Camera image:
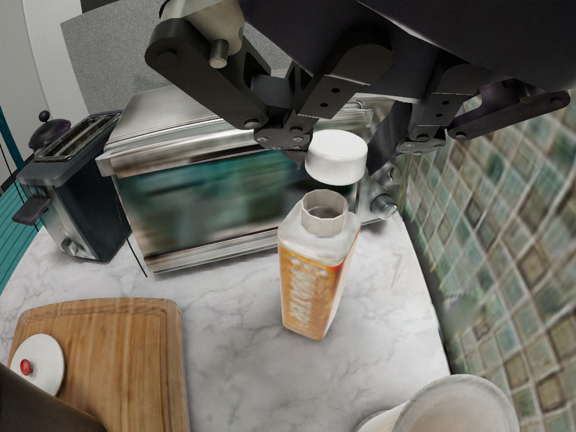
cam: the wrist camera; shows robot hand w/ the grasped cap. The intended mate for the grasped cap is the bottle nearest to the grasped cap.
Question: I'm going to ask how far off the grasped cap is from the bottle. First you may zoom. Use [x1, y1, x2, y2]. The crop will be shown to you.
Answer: [270, 110, 410, 250]
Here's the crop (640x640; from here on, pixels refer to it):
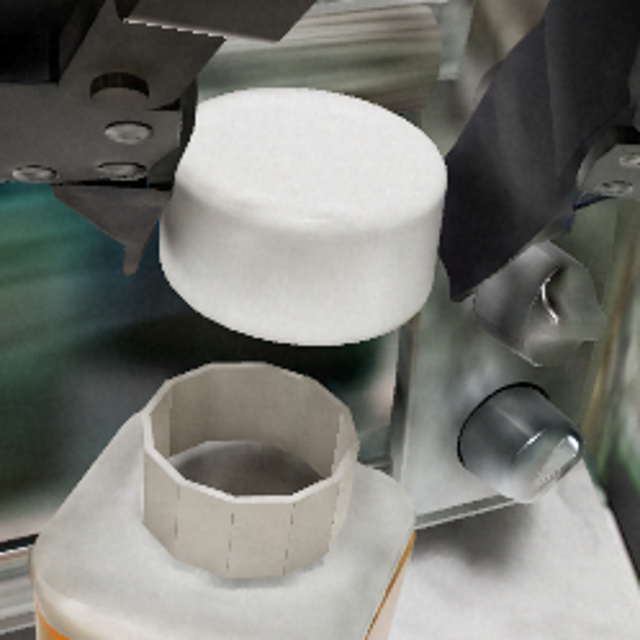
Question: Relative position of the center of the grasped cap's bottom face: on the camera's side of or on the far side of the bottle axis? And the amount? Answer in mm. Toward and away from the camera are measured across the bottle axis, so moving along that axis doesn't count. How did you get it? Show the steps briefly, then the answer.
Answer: Leading end at [296, 266], bottle at [250, 429]
Gap along the axis ≈ 31.9 mm
Pushed straight on, it lands at [277, 425]
Its miss has a component of 6.4 px away from the camera
Scale that way ≈ 3.82 px/mm
Offset = 6.4 / 3.82 = 1.7 mm
Final answer: 1.7 mm to the far side
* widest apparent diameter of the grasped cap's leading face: 273 px
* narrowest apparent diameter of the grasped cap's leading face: 151 px
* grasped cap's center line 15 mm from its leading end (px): [306, 181]
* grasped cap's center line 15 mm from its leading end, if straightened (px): [305, 180]
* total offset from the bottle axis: 4.8 mm
